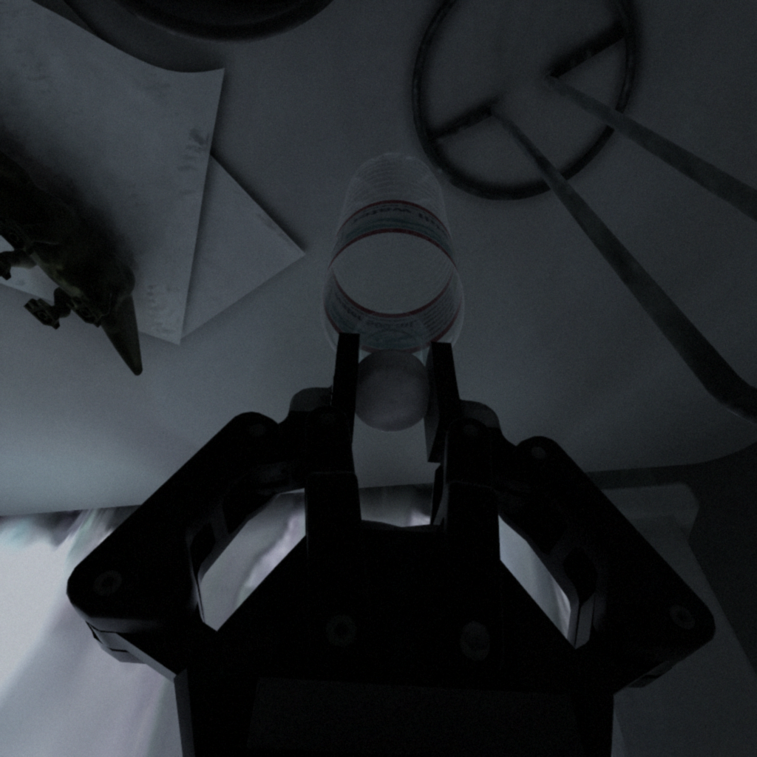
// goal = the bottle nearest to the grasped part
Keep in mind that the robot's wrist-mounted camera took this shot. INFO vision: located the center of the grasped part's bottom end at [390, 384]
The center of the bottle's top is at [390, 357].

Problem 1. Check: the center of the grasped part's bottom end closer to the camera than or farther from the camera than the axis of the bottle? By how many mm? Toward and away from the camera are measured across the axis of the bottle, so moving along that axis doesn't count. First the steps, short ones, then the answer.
Leading end at [390, 384], bottle at [390, 357]
Gap along the axis ≈ 15.5 mm
Pushed straight on, it lands at [390, 358]
Its miss has a component of 0.4 px farther from the camera
Scale that way ≈ 2.14 px/mm
Offset = 0.4 / 2.14 = 0.2 mm
Answer: farther, 0.2 mm
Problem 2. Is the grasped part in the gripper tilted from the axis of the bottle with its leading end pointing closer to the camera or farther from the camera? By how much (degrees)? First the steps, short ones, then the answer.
If it were straight, the grasped part would be seen about 39° from end-on
It's seen about 29° from end-on
Its back end leans 39 - 29 = 10° closer to the camera, so its leading end points farther from the camera
Answer: farther, 10°
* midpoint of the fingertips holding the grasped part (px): [391, 357]
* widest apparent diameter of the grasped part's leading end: 78 px
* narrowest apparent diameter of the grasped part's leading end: 68 px
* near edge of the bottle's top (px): [391, 325]
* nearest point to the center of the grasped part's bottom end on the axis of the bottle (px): [390, 383]
